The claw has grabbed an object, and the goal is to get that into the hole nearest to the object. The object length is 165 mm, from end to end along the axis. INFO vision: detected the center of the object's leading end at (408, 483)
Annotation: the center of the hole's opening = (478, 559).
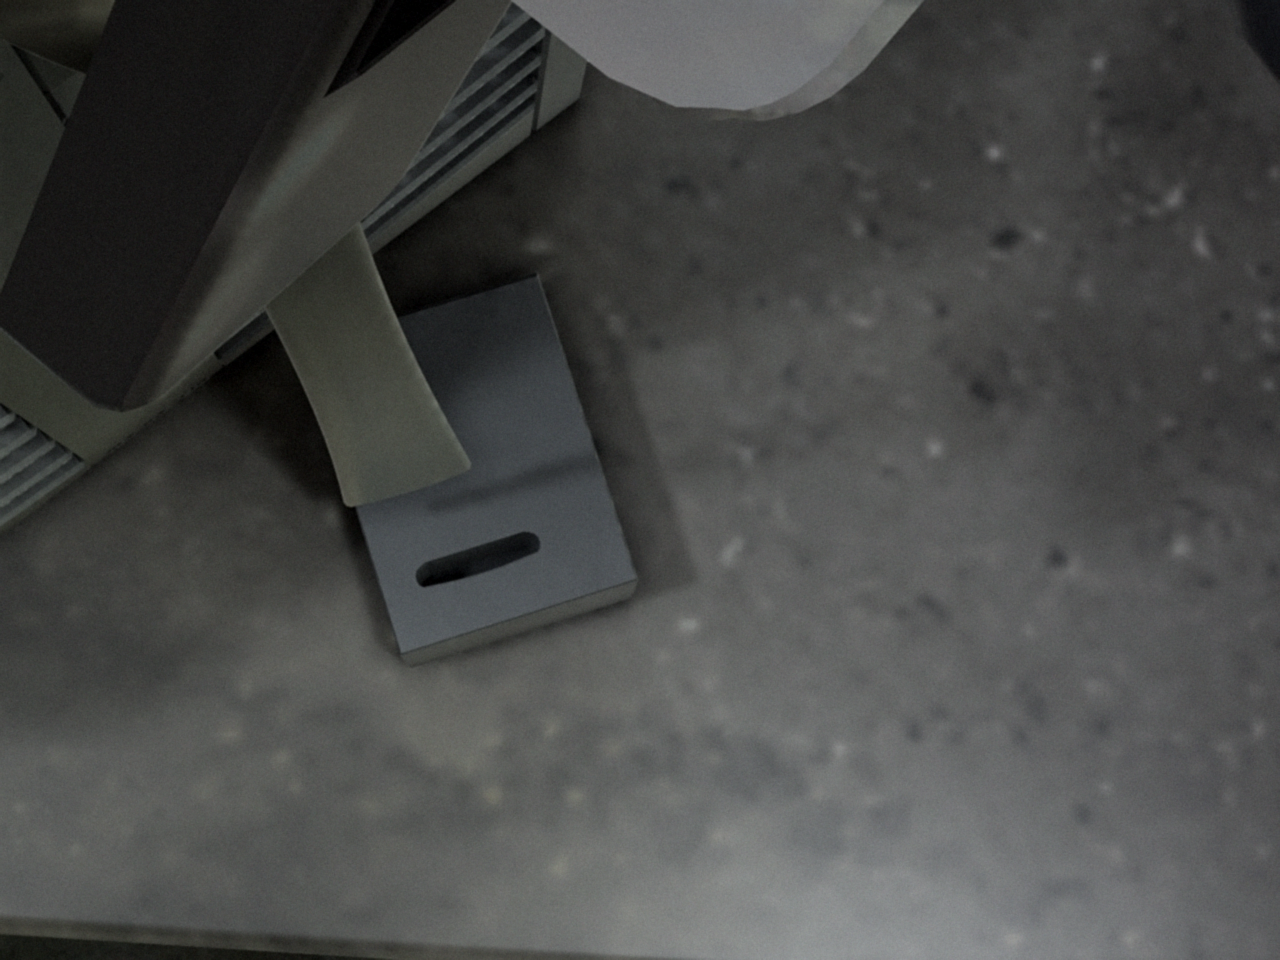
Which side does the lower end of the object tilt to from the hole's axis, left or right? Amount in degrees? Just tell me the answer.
0°

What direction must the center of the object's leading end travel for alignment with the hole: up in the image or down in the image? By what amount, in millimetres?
down, 6.1 mm

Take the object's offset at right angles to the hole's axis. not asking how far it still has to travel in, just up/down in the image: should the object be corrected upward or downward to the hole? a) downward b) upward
a

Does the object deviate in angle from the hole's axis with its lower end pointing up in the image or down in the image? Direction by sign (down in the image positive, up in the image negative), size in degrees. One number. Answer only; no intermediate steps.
-1
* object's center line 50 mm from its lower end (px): (362, 390)
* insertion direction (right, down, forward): [-0.05, 0.18, 0.98]
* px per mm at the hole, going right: 8.5
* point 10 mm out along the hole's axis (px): (475, 547)
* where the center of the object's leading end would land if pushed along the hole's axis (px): (417, 507)
